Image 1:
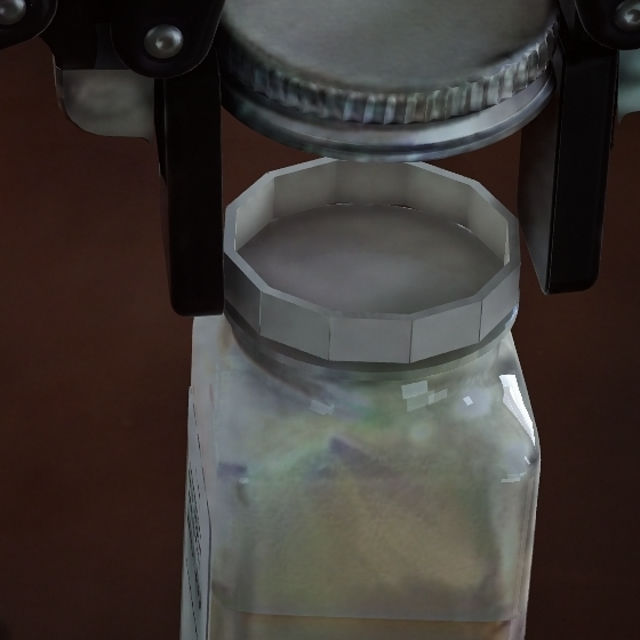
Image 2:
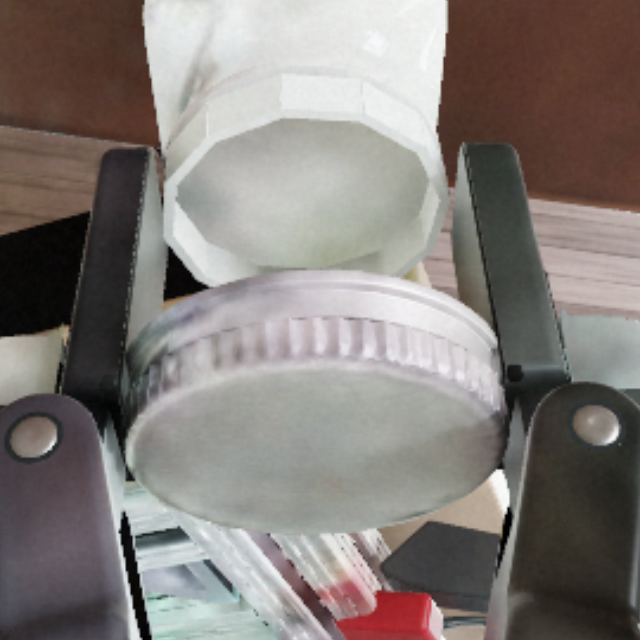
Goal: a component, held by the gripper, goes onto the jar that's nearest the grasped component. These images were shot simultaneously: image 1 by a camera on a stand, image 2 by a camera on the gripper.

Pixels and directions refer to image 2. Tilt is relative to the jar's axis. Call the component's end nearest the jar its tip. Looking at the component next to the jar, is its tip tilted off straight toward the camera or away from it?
Its tip is tilted off toward the camera.

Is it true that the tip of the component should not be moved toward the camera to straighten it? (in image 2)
Yes
